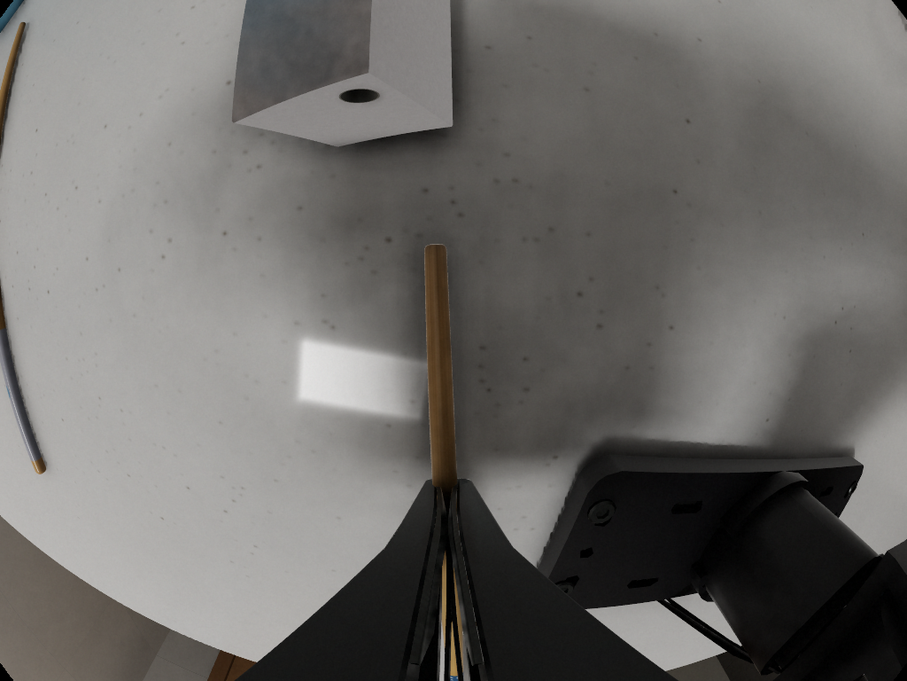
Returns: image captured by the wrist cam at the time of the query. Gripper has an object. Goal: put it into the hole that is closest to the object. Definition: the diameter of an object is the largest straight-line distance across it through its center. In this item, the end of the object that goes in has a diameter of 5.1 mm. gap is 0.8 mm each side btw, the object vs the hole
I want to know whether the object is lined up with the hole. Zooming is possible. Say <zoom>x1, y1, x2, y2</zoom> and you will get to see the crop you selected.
<zoom>210, 0, 580, 370</zoom>
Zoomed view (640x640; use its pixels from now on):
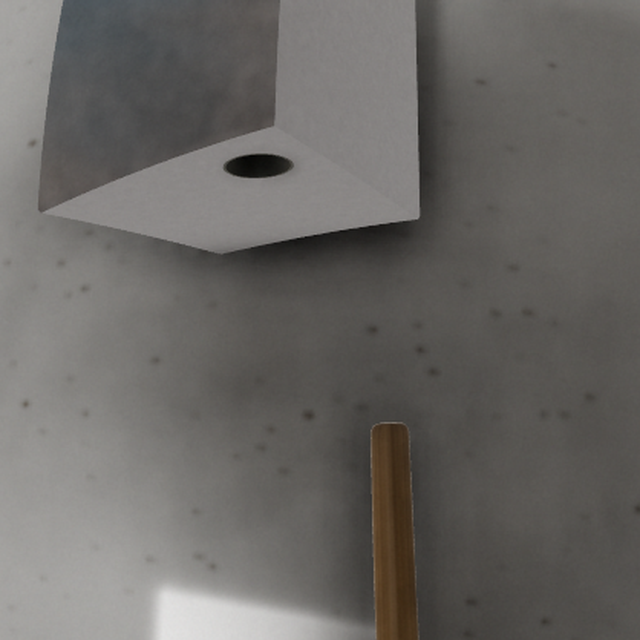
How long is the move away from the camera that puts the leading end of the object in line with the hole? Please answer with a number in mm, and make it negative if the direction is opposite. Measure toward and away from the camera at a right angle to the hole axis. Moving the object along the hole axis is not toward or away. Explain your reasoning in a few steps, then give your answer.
Leading end at (389, 422), hole at (258, 166)
Gap along the axis ≈ 27.5 mm
Pushed straight in, it lands at (385, 183)
Its miss has a component of 20.4 px further from the camera
Scale that way ≈ 3.19 px/mm
Offset = 20.4 / 3.19 = 6.4 mm
Final answer: -6.4
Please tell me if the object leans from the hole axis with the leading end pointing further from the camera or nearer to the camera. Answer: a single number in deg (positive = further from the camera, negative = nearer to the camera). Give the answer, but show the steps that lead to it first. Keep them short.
Leading end at (389, 422)
20 mm back along its center line: (395, 596)
If it were straight, that would be at (394, 599)
The difference has a component of 2.0 px further from the camera
At about 2.47 px/mm, that's 2.0 / 2.47 = 0.8 mm
Its rear end leans asin(0.8 / 20) = 2° that way, so its leading end points nearer to the camera
Final answer: -2
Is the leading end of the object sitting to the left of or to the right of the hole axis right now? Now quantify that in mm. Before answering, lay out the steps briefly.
Leading end at (389, 422), hole at (258, 166)
Gap along the axis ≈ 27.5 mm
Pushed straight in, it lands at (385, 183)
Its miss has a component of 127.2 px to the right
Scale that way ≈ 9.47 px/mm
Offset = 127.2 / 9.47 = 13.4 mm
Final answer: 13.4 mm right
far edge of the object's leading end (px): (387, 421)
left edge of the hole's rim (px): (225, 168)
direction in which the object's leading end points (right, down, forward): [-0.02, -0.95, -0.30]
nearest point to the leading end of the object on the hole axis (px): (261, 429)
